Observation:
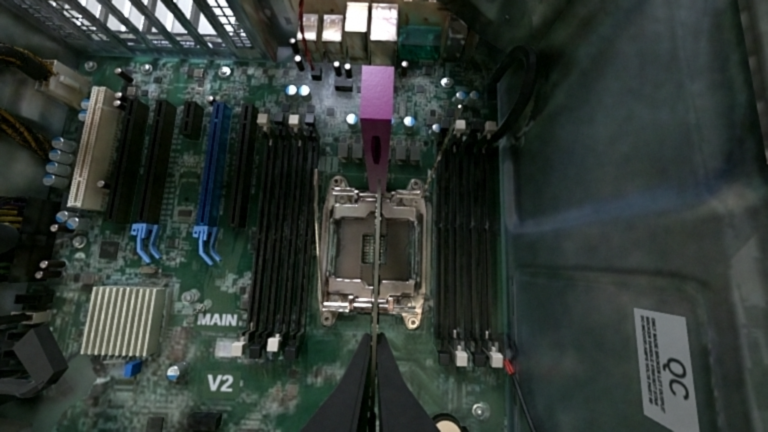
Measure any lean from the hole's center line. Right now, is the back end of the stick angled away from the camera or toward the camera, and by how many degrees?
Toward the camera, 10 degrees

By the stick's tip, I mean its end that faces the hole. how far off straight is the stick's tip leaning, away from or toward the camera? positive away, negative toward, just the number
+10°

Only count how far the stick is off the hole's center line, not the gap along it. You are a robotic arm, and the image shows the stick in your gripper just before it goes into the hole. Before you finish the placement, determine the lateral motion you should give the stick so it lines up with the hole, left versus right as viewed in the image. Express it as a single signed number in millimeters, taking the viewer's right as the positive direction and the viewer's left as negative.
-2 mm

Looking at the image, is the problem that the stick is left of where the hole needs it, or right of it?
It's right of it.

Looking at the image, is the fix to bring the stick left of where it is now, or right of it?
The fix is to bring it left.

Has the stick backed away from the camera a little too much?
Yes
